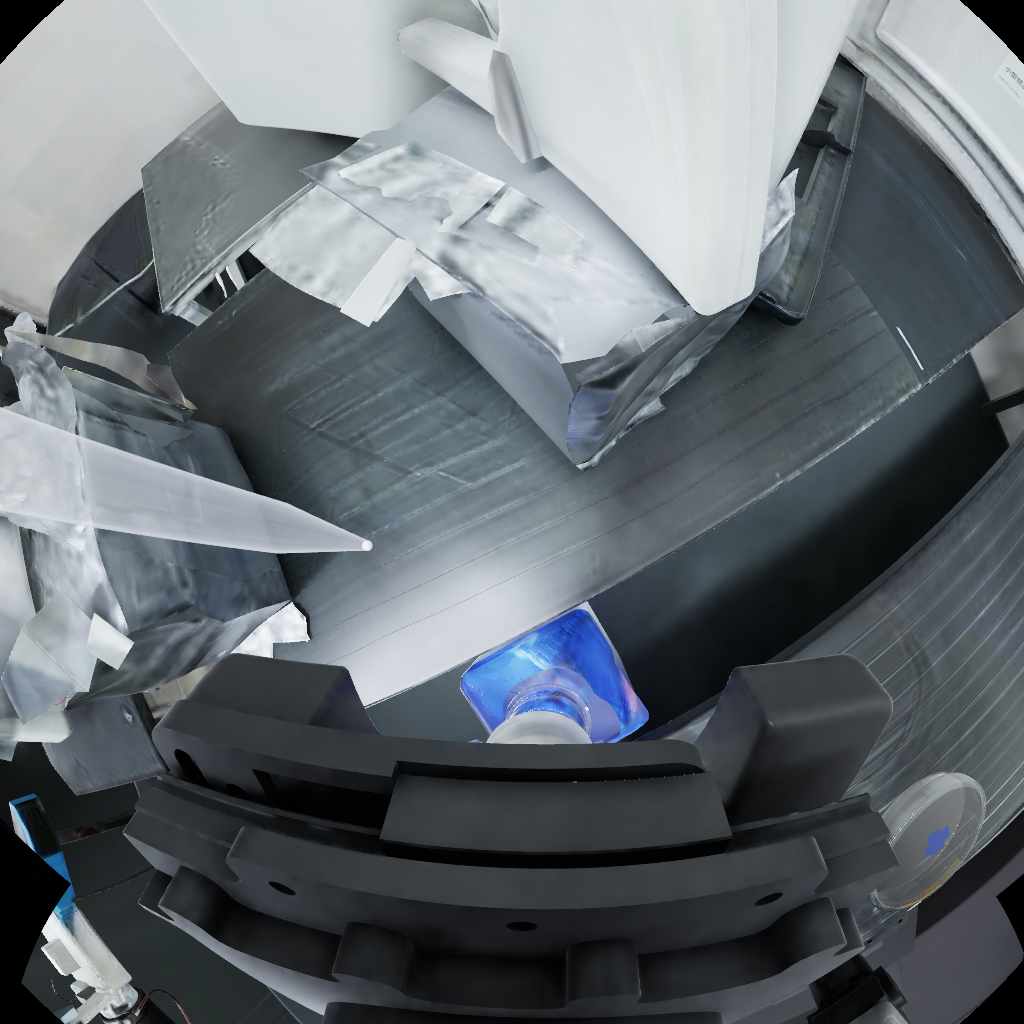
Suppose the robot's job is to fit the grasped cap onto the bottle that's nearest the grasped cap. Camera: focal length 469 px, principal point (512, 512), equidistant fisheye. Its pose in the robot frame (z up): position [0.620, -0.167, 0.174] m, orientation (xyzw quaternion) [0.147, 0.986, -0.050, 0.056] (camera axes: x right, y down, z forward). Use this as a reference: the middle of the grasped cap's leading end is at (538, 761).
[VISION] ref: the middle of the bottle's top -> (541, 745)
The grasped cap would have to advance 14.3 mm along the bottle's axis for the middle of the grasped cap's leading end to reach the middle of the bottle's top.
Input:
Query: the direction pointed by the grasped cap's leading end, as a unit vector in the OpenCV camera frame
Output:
[0.06, 0.09, 0.99]

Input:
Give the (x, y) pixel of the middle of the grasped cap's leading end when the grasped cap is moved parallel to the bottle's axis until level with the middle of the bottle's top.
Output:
(541, 746)

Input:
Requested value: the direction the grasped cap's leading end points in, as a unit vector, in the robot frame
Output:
[0.07, -0.02, -1.00]

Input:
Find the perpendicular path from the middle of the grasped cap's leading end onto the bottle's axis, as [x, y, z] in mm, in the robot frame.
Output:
[-0.2, -0.1, 0.0]

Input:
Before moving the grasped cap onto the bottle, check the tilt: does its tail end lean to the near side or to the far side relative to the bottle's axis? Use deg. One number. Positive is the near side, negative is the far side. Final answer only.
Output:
+1

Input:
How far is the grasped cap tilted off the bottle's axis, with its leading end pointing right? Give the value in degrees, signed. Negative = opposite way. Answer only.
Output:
-4

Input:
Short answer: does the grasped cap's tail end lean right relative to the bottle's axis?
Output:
Yes

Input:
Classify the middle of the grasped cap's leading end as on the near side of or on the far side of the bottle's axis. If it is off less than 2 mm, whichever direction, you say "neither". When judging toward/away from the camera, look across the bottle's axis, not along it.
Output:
neither

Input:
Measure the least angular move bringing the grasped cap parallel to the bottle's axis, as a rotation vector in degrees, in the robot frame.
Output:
[1, 4, 0]
